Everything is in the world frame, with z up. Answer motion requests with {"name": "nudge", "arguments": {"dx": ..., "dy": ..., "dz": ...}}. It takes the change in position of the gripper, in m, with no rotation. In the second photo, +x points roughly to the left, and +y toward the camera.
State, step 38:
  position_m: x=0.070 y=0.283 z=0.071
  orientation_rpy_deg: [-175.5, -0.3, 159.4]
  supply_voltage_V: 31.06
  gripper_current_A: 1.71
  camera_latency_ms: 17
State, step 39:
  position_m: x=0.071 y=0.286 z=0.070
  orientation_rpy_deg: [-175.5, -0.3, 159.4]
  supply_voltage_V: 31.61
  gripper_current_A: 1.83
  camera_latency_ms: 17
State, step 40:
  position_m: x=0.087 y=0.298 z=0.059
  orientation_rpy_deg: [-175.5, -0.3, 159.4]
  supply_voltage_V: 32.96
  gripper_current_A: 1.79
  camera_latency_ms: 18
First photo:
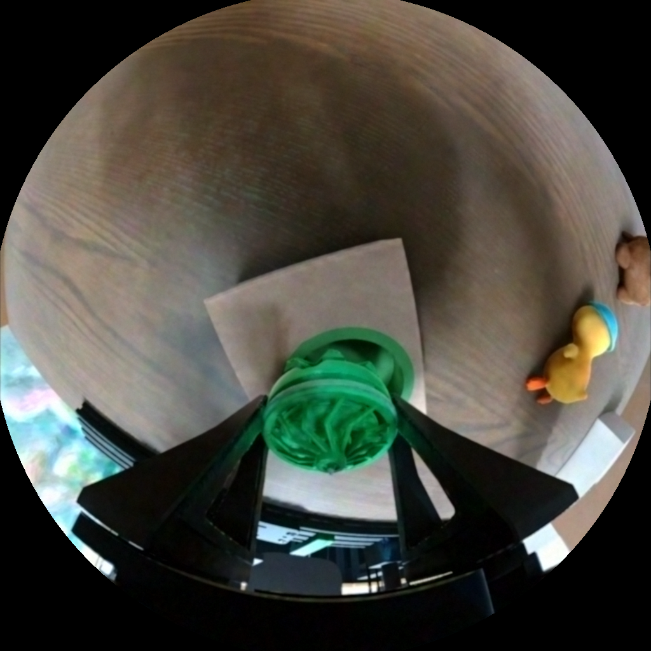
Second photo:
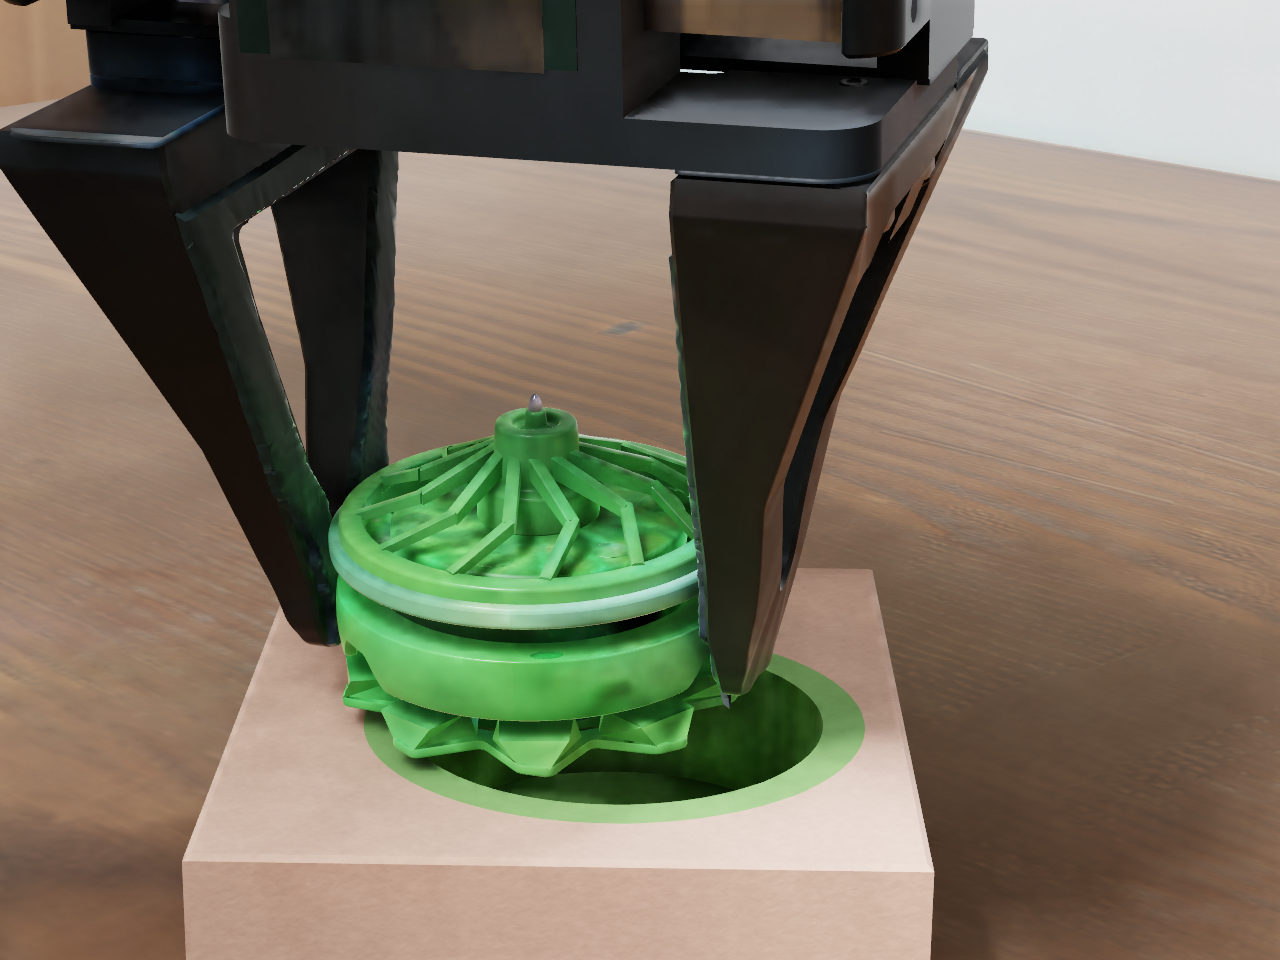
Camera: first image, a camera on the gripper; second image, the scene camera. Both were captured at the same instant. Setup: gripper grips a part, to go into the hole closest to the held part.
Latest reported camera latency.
18 ms

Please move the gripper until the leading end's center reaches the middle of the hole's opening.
{"name": "nudge", "arguments": {"dx": -0.009, "dy": 0.003, "dz": -0.004}}

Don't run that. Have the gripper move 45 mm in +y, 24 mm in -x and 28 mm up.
{"name": "nudge", "arguments": {"dx": -0.024, "dy": 0.045, "dz": 0.028}}
